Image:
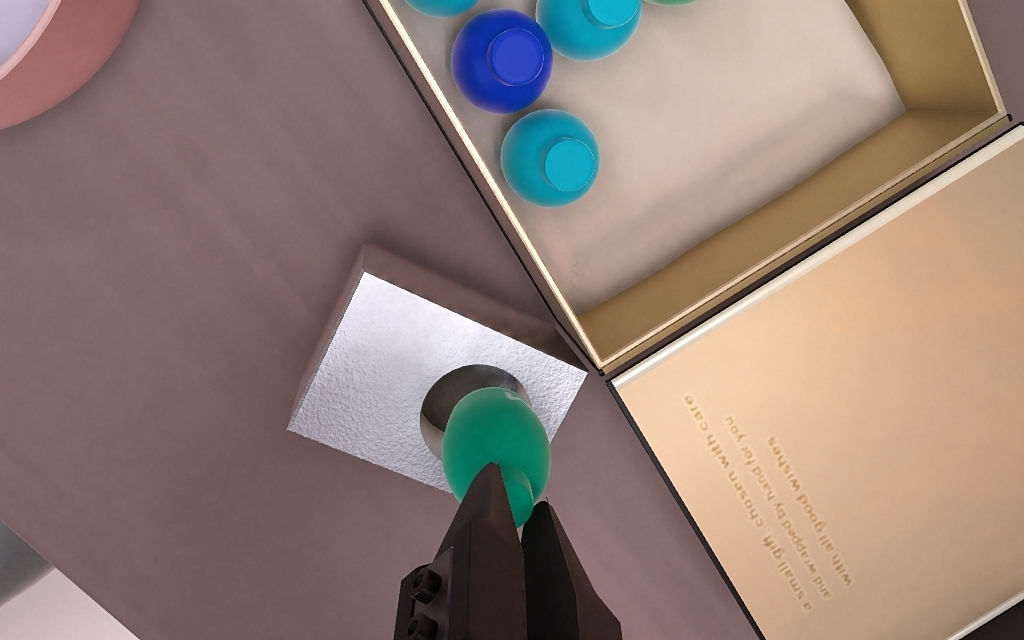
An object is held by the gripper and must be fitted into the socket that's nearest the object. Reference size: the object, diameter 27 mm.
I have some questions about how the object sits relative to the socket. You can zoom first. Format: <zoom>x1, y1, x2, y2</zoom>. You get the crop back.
<zoom>350, 300, 620, 570</zoom>
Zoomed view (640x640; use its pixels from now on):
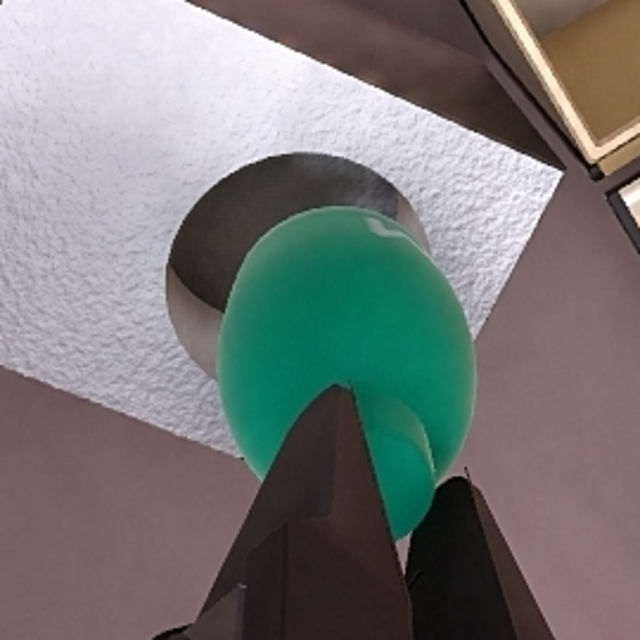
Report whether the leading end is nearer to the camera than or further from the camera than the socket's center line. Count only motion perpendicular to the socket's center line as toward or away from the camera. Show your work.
Leading end at x=335, y=296, socket at x=300, y=280
Gap along the axis ≈ 2.3 mm
Pushed straight in, it lands at x=333, y=289
Its miss has a component of 18.3 px further from the camera
Scale that way ≈ 8.17 px/mm
Offset = 18.3 / 8.17 = 2.2 mm
Answer: further
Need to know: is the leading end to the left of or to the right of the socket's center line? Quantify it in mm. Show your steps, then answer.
Leading end at x=335, y=296, socket at x=300, y=280
Gap along the axis ≈ 2.3 mm
Pushed straight in, it lands at x=333, y=289
Its miss has a component of 28.7 px to the right
Scale that way ≈ 8.81 px/mm
Offset = 28.7 / 8.81 = 3.3 mm
Answer: 3.3 mm right
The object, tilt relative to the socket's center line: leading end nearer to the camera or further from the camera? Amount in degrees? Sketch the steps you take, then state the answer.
If it were straight, the object would be seen about 23° from end-on
It's seen about 26° from end-on
Its rear end leans 26 - 23 = 3° further from the camera, so its leading end points nearer to the camera
Answer: 3° nearer
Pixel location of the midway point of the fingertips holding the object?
x=378, y=434
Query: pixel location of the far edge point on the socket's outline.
x=338, y=397
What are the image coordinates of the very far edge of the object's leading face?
x=364, y=383
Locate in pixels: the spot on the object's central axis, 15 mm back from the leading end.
x=345, y=359
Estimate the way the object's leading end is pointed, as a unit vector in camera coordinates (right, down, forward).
[-0.09, -0.32, 0.94]
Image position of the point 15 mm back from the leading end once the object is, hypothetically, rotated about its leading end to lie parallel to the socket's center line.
x=354, y=349
